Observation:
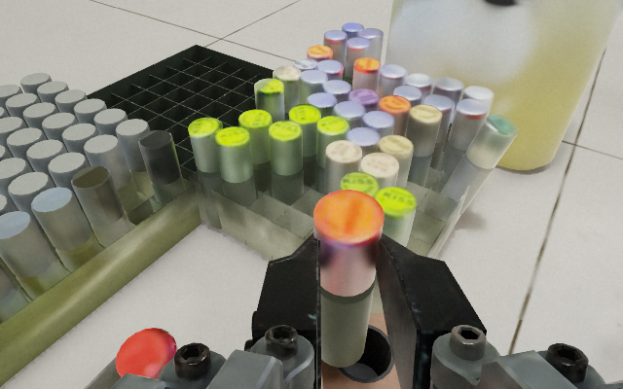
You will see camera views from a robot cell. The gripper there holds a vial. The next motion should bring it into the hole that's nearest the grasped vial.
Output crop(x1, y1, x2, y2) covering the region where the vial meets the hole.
crop(260, 189, 460, 389)
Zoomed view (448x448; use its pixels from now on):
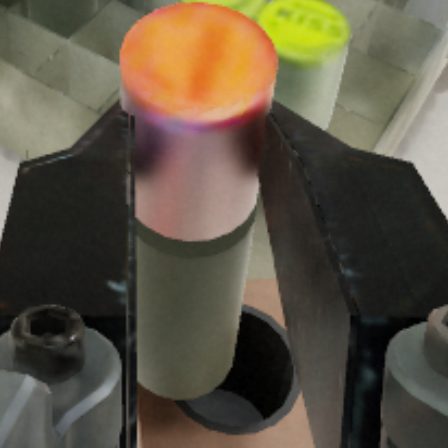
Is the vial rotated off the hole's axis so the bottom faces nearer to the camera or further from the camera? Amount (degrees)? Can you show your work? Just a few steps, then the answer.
If it were straight, the vial would be seen about 29° from end-on
It's seen about 27° from end-on
Its top leans 29 - 27 = 2° nearer to the camera, so its bottom points further from the camera
So: further, 2°
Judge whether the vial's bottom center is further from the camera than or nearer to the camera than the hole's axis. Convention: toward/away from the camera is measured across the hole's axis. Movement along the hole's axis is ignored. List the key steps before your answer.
Bottom at (178, 350), hole at (231, 364)
Gap along the axis ≈ 9.2 mm
Pushed straight in, it lands at (175, 375)
Its miss has a component of 21.7 px nearer to the camera
Scale that way ≈ 5.0 px/mm
Offset = 21.7 / 5.0 = 4.3 mm
So: nearer
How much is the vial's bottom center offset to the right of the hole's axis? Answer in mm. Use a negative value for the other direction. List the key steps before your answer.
Bottom at (178, 350), hole at (231, 364)
Gap along the axis ≈ 9.2 mm
Pushed straight in, it lands at (175, 375)
Its miss has a component of 53.8 px to the left
Scale that way ≈ 5.4 px/mm
Offset = 53.8 / 5.4 = 10.0 mm
So: -10.0
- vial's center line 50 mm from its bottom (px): (189, 185)
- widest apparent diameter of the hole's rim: 127 px
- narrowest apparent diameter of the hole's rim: 113 px
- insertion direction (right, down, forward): [-0.01, 0.74, 0.67]
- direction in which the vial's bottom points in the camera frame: [0.01, 0.72, 0.69]
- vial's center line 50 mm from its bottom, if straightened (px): (198, 176)
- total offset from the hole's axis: 10.9 mm
